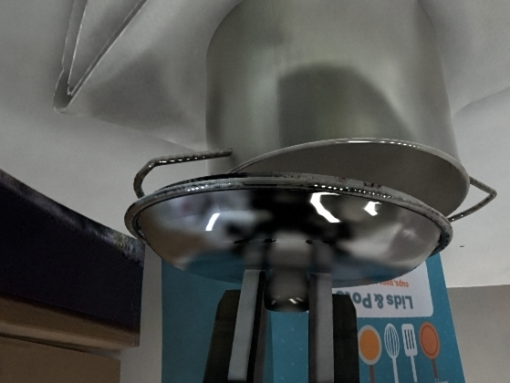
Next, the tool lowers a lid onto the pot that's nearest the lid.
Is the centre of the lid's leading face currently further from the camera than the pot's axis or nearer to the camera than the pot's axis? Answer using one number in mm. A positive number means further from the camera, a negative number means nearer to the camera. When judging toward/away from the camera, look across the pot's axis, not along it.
-14.5

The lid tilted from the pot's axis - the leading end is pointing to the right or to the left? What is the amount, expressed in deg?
right, 6 degrees

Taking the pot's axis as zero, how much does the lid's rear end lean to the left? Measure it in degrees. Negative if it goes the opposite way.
6

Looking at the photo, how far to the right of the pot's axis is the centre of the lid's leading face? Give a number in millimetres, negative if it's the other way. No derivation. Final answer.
-15.0

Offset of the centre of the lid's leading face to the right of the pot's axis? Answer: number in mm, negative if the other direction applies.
-15.0
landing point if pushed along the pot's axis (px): (288, 199)
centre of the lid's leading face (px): (290, 230)
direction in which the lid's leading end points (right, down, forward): [0.03, -0.97, 0.23]
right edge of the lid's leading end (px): (435, 233)
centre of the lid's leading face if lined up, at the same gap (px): (336, 241)
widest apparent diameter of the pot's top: 269 px
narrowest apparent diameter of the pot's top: 109 px
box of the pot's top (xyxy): [201, 141, 468, 253]
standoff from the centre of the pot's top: 10.9 mm
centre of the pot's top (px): (334, 212)
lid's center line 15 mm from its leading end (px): (288, 276)

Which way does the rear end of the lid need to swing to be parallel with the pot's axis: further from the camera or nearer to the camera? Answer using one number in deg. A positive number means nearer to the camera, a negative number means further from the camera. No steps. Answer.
4
